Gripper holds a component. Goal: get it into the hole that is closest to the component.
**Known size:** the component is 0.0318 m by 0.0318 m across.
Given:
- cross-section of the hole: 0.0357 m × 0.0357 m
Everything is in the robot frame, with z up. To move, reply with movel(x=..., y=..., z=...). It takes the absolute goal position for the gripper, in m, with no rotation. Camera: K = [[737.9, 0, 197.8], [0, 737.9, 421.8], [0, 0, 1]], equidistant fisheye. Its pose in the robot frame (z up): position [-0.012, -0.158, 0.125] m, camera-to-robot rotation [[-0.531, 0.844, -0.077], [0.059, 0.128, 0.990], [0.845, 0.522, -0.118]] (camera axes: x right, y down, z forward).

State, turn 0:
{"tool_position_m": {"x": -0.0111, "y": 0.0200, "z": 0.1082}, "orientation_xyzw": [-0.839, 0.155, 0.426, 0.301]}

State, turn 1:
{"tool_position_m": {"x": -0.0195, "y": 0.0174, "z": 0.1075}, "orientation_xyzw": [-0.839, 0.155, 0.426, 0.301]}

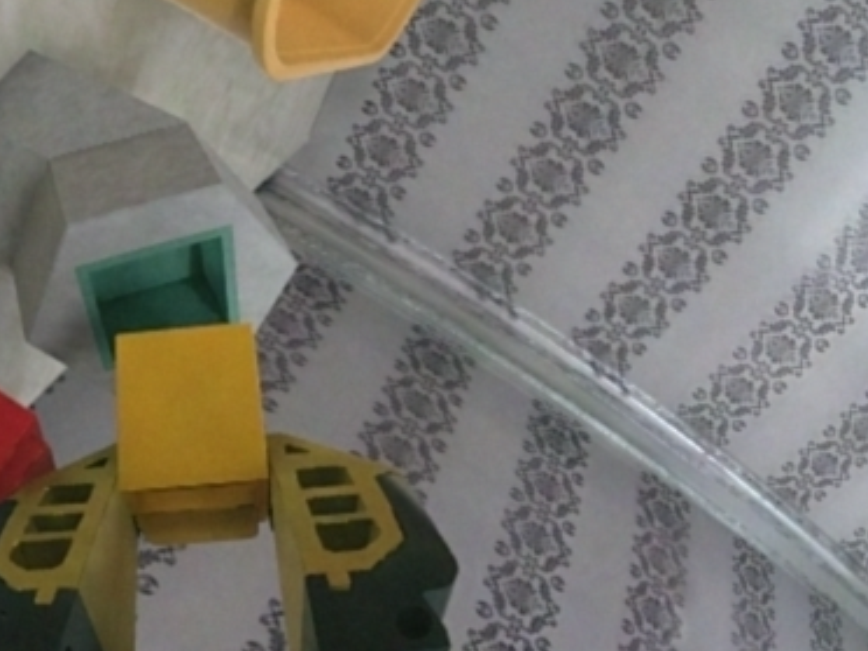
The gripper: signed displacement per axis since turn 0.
{"x": -0.0084, "y": -0.0026, "z": -0.0007}
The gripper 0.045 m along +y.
movel(x=-0.0195, y=0.0624, z=0.1075)
